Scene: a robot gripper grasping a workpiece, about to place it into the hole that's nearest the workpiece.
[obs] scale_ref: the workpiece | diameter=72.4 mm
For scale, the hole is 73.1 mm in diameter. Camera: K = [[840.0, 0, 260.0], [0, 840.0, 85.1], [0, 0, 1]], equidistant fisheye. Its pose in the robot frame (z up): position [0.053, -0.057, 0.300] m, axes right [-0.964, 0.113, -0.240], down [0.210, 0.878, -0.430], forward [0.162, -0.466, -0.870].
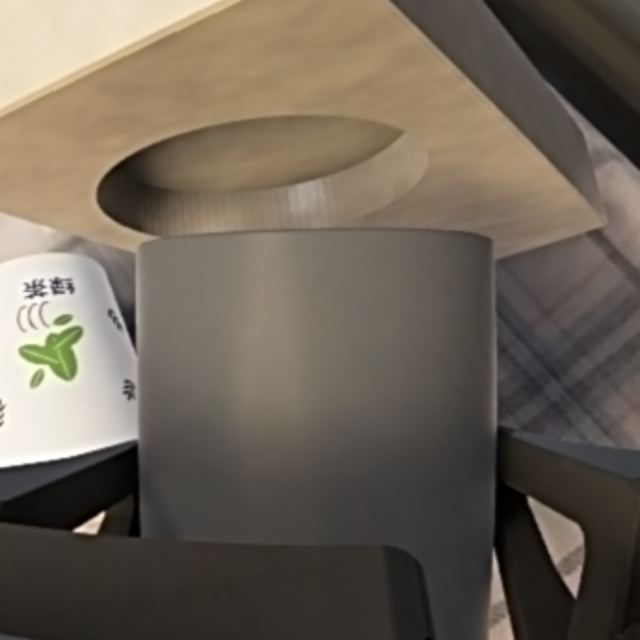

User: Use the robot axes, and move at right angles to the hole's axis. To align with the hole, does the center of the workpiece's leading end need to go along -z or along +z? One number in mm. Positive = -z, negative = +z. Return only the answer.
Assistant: +5.4
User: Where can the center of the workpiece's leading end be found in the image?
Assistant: [315, 248]
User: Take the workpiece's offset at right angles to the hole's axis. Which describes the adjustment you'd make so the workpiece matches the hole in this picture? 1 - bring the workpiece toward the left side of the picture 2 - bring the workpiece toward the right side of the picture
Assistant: 1
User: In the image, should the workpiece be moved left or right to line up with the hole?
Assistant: Left
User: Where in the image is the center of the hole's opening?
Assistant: [263, 189]
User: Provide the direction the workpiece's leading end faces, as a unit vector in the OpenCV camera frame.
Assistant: [-0.01, -0.96, 0.29]
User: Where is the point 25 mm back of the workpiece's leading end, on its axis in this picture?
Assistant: [316, 370]
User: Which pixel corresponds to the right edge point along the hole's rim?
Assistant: [427, 166]
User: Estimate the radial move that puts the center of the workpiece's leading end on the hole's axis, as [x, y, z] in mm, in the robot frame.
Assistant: [10.2, 0.0, -5.4]
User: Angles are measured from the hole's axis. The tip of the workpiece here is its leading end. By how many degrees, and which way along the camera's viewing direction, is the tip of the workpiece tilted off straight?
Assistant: 11.0° toward the camera
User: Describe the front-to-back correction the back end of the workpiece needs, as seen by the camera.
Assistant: Leaning toward the camera
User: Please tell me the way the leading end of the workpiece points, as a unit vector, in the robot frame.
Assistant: [-0.15, -0.97, 0.17]
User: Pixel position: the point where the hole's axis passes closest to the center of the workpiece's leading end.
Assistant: [272, 263]
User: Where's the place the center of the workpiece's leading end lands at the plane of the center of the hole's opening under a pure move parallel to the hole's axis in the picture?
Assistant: [303, 172]
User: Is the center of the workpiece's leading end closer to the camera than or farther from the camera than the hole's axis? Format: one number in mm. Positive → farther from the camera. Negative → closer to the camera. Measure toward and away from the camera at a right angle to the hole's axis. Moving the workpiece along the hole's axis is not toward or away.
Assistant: -7.1
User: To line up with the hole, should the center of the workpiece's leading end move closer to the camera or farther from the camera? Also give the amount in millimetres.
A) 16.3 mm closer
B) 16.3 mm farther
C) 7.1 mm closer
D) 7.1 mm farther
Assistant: D
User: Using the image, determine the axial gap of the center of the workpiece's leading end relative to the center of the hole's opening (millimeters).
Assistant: 17.0
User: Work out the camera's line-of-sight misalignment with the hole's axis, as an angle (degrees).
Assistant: 69.3
